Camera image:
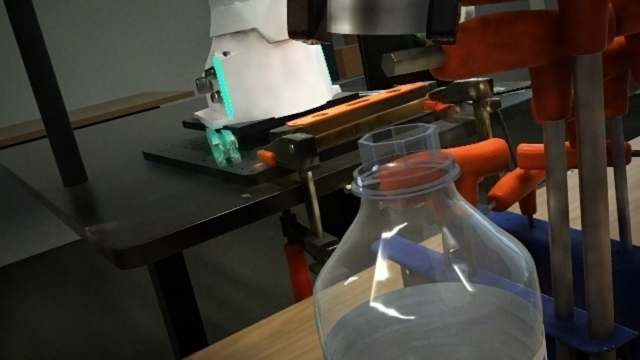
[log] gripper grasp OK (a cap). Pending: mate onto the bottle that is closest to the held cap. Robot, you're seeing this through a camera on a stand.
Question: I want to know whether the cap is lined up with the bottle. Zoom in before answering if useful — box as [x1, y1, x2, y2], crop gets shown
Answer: [250, 0, 510, 260]
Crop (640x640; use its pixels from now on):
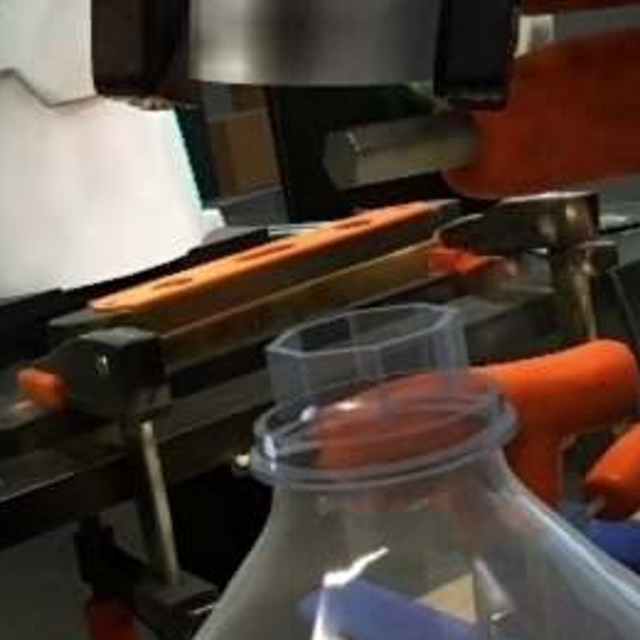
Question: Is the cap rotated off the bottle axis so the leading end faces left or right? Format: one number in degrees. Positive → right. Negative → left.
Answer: -12
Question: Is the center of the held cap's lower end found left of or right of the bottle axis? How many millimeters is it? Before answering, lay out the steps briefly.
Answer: Leading end at (312, 76), bottle at (361, 328)
Gap along the axis ≈ 27.7 mm
Pushed straight on, it lands at (357, 328)
Its miss has a component of 3.8 px left
Scale that way ≈ 9.13 px/mm
Offset = 3.8 / 9.13 = 0.4 mm
Answer: 0.4 mm left
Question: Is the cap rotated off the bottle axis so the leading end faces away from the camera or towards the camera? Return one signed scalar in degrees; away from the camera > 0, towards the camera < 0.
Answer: 1
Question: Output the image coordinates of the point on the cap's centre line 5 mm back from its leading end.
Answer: (313, 27)
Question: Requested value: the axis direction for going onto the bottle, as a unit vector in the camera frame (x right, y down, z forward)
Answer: [0.20, 0.95, 0.25]
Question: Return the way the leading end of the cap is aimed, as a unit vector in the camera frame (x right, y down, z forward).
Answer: [0.00, 0.95, 0.30]
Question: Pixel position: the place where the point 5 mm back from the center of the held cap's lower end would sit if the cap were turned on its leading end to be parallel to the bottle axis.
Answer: (303, 28)
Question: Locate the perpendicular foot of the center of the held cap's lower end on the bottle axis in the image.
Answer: (316, 76)
